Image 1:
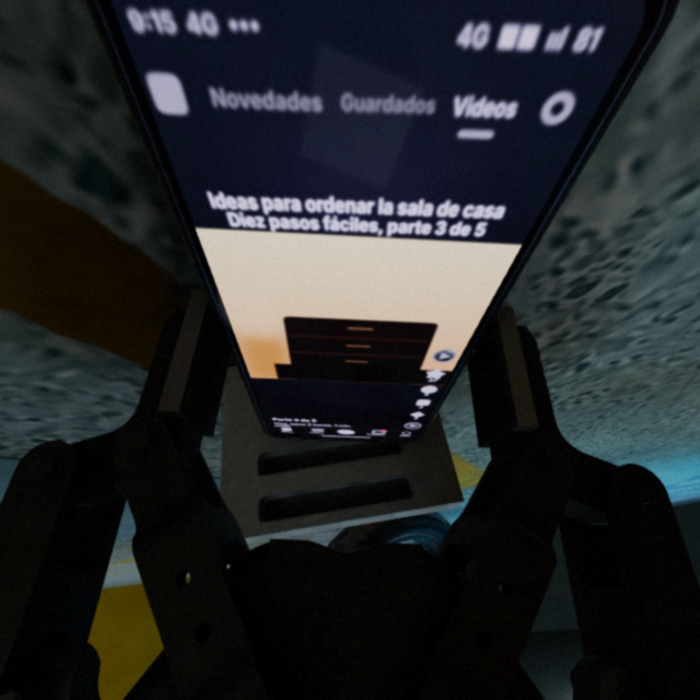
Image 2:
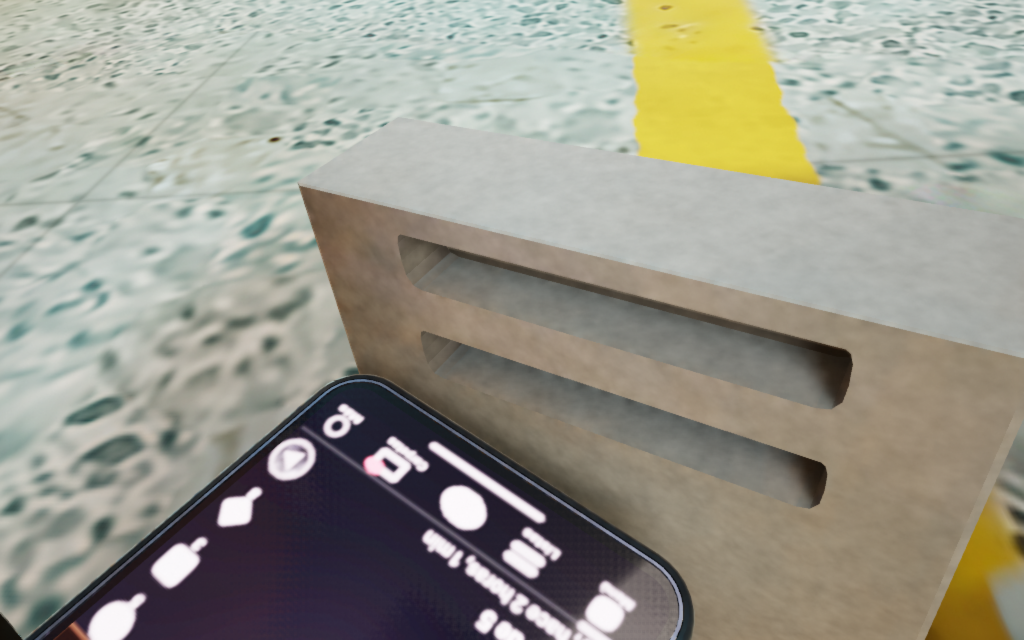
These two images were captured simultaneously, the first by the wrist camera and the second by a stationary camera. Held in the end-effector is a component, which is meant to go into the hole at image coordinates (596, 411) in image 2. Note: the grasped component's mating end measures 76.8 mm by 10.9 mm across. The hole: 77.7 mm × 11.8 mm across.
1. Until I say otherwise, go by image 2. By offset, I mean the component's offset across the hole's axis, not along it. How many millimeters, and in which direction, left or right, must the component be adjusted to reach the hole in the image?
5.0 mm, right

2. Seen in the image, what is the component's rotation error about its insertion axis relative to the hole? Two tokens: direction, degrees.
clockwise 10

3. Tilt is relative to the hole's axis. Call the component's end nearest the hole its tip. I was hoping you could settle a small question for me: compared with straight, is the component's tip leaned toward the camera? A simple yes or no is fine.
Yes

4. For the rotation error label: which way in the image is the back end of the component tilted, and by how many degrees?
Left, 4°

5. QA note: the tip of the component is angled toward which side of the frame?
Right

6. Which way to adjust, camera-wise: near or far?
Near.
